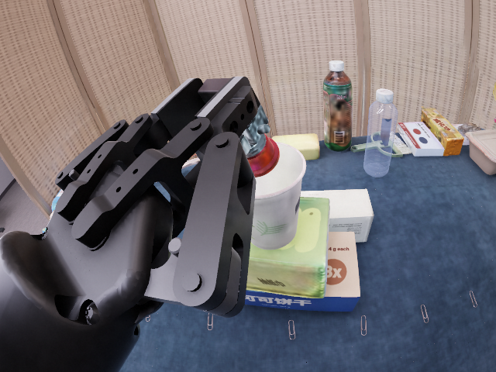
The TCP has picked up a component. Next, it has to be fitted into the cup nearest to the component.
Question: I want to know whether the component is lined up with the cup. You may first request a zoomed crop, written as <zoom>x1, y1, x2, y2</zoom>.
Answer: <zoom>160, 20, 360, 220</zoom>
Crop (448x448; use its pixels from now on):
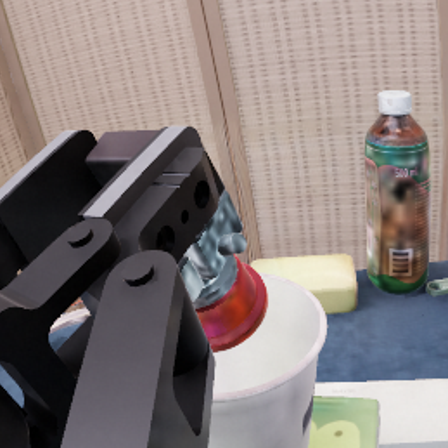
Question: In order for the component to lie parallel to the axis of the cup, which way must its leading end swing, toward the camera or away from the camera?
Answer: Toward
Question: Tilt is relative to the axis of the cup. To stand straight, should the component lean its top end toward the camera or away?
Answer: away
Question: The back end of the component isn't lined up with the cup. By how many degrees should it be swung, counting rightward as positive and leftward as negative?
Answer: +11°
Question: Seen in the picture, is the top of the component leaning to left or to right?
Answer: left
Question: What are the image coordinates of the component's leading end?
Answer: (219, 310)
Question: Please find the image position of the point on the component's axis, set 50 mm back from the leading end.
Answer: (164, 214)
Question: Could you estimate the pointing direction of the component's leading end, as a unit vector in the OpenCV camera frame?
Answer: [0.35, 0.46, 0.82]
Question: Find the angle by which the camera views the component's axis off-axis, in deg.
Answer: 39°
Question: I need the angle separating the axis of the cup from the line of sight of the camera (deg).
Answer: 54°
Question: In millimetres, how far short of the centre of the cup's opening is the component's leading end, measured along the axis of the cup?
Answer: 7.0 mm
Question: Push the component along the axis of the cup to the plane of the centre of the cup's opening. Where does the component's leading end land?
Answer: (222, 325)
